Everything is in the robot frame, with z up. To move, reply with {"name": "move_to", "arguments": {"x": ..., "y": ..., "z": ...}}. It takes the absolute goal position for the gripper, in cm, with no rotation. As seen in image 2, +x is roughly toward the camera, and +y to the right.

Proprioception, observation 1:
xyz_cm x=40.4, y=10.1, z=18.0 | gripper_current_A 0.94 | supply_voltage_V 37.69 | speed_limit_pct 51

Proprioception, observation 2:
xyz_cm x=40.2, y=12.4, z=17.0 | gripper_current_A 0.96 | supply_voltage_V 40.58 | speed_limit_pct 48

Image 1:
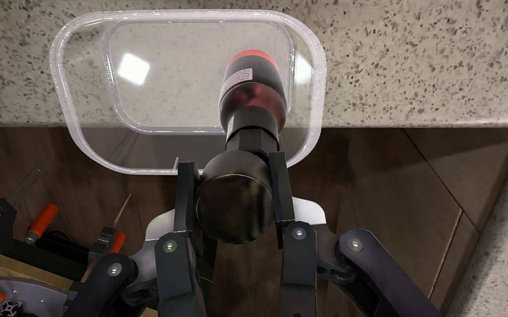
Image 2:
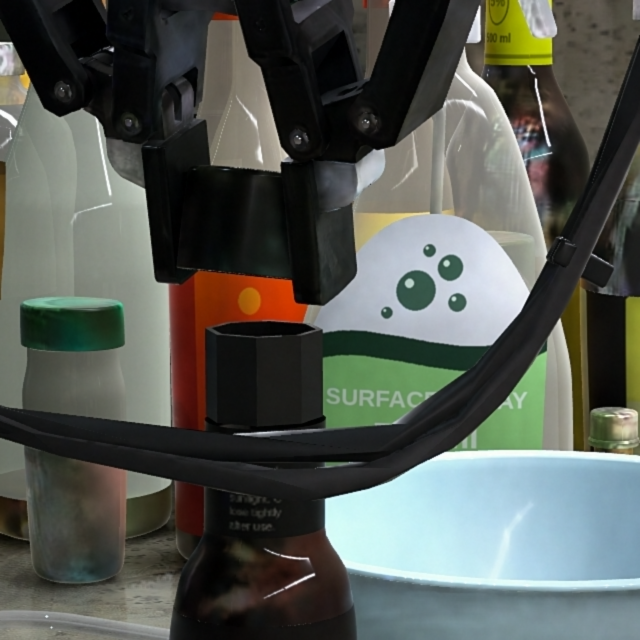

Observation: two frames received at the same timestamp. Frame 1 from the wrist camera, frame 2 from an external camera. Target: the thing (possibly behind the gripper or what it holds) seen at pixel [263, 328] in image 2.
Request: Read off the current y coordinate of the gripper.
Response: 12.4 cm
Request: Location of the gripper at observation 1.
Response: x=40.4, y=10.1, z=18.0
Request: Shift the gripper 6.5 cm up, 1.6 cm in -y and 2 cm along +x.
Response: {"name": "move_to", "arguments": {"x": 42.2, "y": 10.8, "z": 23.5}}
